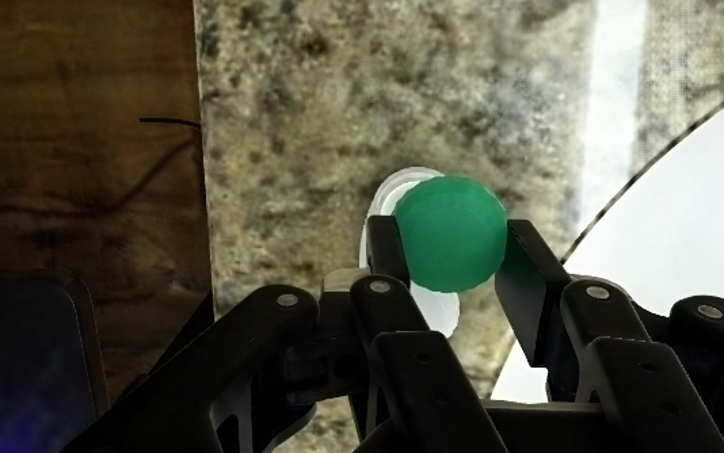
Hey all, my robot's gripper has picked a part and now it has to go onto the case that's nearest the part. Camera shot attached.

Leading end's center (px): [446, 230]
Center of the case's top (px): [417, 218]
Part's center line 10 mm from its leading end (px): [450, 245]
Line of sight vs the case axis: 16°
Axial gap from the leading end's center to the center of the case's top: 29.5 mm
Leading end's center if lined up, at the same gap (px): [421, 246]
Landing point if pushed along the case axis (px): [439, 204]
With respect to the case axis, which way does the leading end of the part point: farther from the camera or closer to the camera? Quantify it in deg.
Closer, 6°
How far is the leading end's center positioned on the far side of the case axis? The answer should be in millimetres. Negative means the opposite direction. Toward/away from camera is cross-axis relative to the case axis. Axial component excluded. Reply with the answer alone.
-3.3
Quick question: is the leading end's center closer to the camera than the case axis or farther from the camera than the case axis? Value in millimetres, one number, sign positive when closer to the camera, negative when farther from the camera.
3.3
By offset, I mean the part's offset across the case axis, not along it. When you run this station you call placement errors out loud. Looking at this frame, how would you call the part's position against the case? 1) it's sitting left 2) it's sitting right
2
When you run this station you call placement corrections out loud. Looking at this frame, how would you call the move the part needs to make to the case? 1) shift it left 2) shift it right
1
